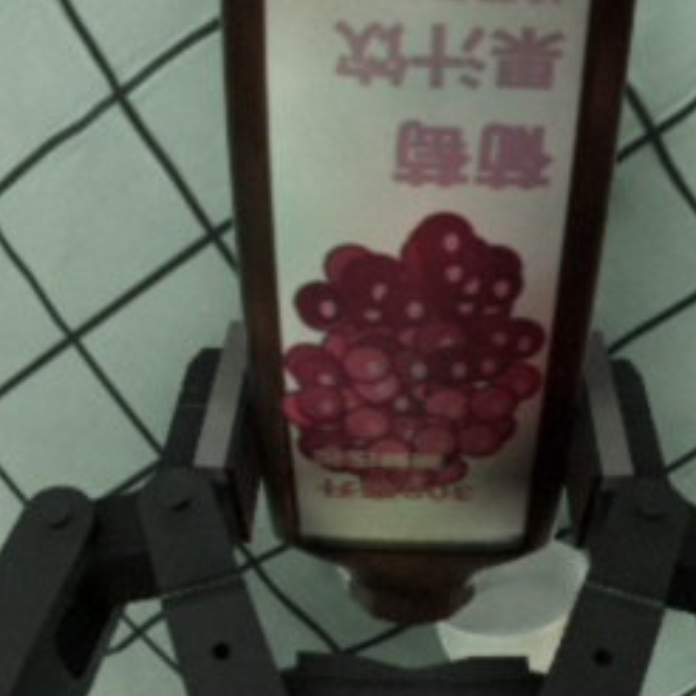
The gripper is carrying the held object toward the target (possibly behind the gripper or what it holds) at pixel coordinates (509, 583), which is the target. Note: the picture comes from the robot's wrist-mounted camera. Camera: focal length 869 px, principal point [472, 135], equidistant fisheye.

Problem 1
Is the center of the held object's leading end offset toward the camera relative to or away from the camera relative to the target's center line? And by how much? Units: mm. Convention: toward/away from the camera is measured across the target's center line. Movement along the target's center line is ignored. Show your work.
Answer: Leading end at [411, 571], target at [509, 583]
Gap along the axis ≈ 6.3 mm
Pushed straight in, it lands at [417, 592]
Its miss has a component of 12.1 px away from the camera
Scale that way ≈ 2.55 px/mm
Offset = 12.1 / 2.55 = 4.7 mm
=> away, 4.7 mm
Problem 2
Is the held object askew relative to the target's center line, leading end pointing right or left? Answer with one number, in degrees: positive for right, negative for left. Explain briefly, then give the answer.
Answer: Leading end at [411, 571]
50 mm back along its center line: [414, 416]
If it were straight, that would be at [361, 381]
The difference has a component of 45.9 px right
At about 5.0 px/mm, that's 45.9 / 5.0 = 9.2 mm
Its rear end leans asin(9.2 / 50) = 11° that way, so its leading end points left
=> -11
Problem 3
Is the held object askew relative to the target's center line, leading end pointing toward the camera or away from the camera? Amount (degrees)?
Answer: away, 18°
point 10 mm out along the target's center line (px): [502, 550]
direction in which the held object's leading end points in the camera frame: [-0.05, 0.91, 0.41]
